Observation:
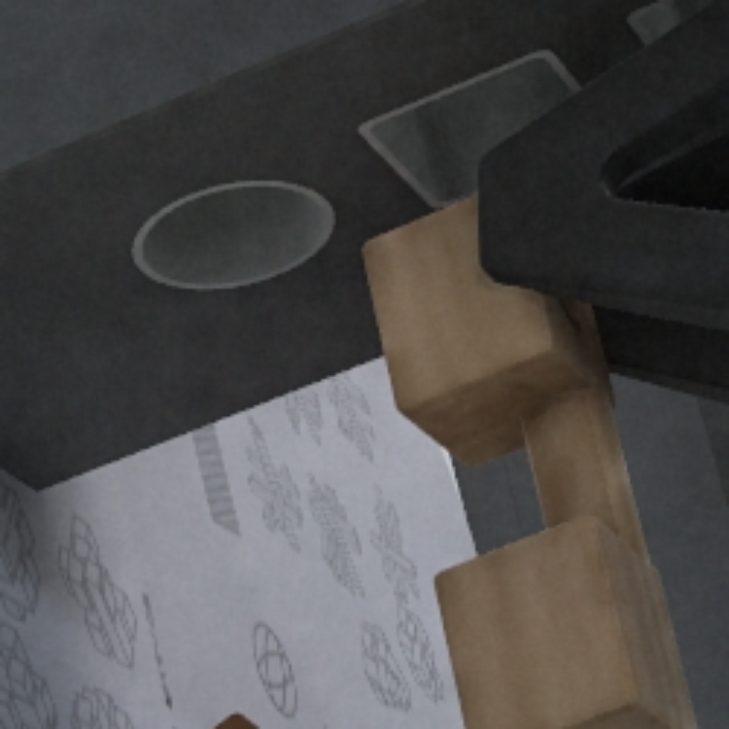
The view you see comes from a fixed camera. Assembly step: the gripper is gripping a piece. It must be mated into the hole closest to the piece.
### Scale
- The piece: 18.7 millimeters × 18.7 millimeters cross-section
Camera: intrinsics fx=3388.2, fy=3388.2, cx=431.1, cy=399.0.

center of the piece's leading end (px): [469, 242]
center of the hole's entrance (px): [490, 132]
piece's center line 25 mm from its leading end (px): [515, 440]
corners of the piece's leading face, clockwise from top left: [356, 240], [510, 175], [579, 244], [430, 305]
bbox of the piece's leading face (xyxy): [356, 175, 579, 305]
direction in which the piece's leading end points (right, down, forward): [-0.19, -0.86, 0.47]
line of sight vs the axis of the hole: 59.4°
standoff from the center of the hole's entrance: 14.7 mm
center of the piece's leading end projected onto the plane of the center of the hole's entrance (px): [441, 130]
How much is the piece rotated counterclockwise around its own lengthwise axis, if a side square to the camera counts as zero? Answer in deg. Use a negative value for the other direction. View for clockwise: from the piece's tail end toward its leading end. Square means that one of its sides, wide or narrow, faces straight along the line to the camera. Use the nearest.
18.6
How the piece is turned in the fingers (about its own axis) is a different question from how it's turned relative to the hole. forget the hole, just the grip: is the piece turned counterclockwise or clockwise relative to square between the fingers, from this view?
counterclockwise
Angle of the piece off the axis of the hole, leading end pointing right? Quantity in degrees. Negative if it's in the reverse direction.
0.7
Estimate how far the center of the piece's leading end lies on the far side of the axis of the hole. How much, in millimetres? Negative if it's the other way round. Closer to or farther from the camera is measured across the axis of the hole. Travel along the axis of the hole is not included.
-2.9
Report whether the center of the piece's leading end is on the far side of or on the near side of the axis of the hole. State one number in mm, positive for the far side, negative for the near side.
-2.9
